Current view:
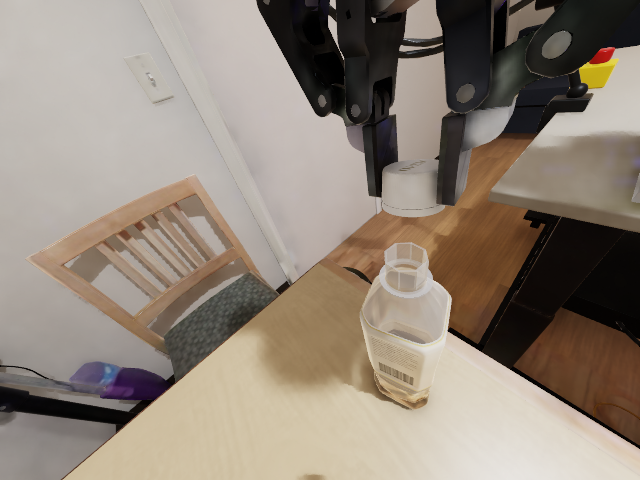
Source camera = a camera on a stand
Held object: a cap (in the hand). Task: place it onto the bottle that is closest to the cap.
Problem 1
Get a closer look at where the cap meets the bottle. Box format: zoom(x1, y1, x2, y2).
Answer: zoom(310, 140, 490, 320)
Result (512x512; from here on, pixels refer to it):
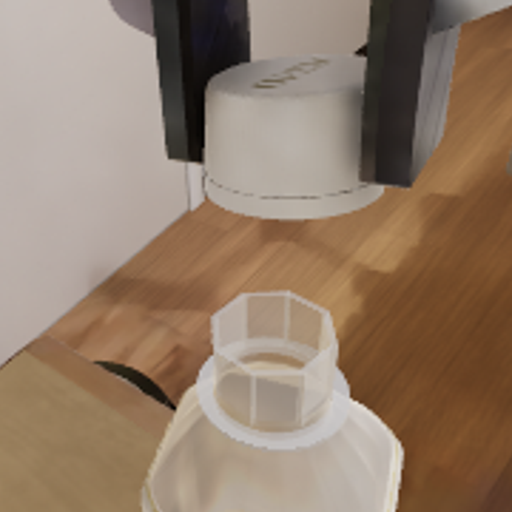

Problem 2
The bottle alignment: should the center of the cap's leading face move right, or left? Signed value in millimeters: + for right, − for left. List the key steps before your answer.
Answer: Leading end at (290, 185), bottle at (271, 330)
Gap along the axis ≈ 29.6 mm
Pushed straight on, it lands at (285, 297)
Its miss has a component of 12.1 px right
Scale that way ≈ 5.0 px/mm
Offset = 12.1 / 5.0 = 2.4 mm
Final answer: -2.4

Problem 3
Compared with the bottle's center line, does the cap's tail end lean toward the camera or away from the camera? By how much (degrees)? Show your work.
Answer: If it were straight, the cap would be seen about 56° from end-on
It's seen about 67° from end-on
Its tail end leans 67 - 56 = 11° away from the camera, so its leading end points toward the camera
Final answer: away, 11°

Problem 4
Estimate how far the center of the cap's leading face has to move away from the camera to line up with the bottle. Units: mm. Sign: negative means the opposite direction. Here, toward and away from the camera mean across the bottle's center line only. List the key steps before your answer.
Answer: Leading end at (290, 185), bottle at (271, 330)
Gap along the axis ≈ 29.6 mm
Pushed straight on, it lands at (285, 297)
Its miss has a component of 33.6 px away from the camera
Scale that way ≈ 3.26 px/mm
Offset = 33.6 / 3.26 = 10.3 mm
Final answer: -10.3

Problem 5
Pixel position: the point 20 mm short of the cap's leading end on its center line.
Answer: (295, 78)

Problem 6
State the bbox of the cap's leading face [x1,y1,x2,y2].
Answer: [205, 155, 384, 221]

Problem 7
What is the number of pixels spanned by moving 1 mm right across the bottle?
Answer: 5.1

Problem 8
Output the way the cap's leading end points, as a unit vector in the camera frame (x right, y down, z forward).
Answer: [0.17, 0.85, 0.50]

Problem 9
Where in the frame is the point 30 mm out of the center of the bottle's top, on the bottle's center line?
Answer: (275, 216)

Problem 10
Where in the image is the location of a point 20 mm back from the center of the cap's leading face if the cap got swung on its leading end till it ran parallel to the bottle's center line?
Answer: (294, 86)

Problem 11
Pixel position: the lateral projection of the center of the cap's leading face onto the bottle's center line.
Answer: (274, 217)
